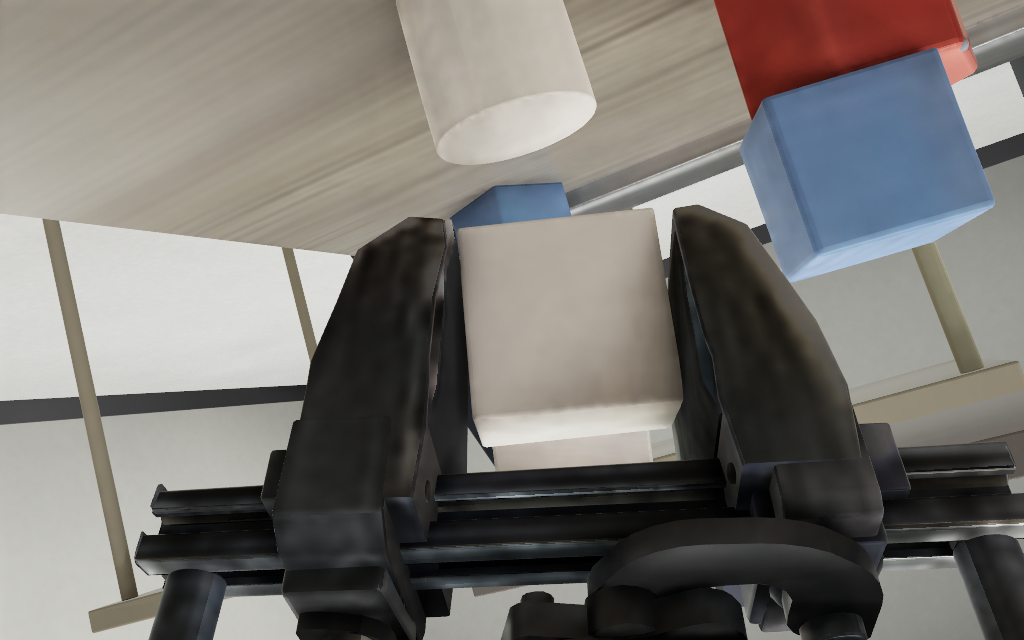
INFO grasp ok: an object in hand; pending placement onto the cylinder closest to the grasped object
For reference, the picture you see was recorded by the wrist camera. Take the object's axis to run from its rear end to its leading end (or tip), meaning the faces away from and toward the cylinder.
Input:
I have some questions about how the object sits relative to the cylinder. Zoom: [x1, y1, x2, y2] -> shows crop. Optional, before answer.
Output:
[230, 0, 810, 580]
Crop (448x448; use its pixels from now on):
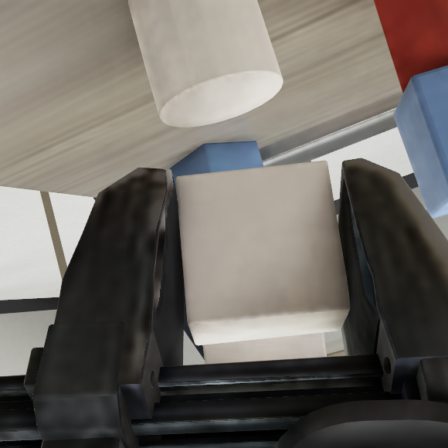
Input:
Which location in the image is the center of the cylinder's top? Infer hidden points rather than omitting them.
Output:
(222, 102)
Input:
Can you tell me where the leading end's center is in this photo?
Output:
(252, 231)
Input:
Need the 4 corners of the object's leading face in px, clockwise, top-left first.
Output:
(174, 175), (328, 159), (306, 270), (199, 281)
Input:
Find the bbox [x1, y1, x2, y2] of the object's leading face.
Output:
[174, 159, 328, 281]
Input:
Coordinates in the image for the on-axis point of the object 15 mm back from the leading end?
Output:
(259, 293)
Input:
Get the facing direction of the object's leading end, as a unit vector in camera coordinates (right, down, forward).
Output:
[-0.09, -0.92, 0.37]
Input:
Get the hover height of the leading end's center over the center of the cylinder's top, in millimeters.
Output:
31.4
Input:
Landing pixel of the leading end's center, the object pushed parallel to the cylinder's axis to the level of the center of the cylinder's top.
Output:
(215, 104)
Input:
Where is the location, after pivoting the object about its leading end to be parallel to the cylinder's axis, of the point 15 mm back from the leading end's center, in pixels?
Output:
(270, 294)
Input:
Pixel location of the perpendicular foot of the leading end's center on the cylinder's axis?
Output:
(259, 228)
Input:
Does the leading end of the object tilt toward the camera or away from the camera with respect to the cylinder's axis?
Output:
Away
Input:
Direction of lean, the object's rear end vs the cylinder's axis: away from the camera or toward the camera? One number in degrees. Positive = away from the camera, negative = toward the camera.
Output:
-14
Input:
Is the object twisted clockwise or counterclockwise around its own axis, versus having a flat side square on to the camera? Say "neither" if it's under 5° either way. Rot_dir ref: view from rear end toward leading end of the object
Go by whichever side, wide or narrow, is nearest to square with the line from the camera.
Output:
neither
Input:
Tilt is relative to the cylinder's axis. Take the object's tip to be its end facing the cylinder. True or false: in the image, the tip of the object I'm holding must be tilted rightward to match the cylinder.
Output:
False
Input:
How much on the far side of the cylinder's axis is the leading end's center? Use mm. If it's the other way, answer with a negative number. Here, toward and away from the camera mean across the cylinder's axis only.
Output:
0.3
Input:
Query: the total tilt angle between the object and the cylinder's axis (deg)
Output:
16
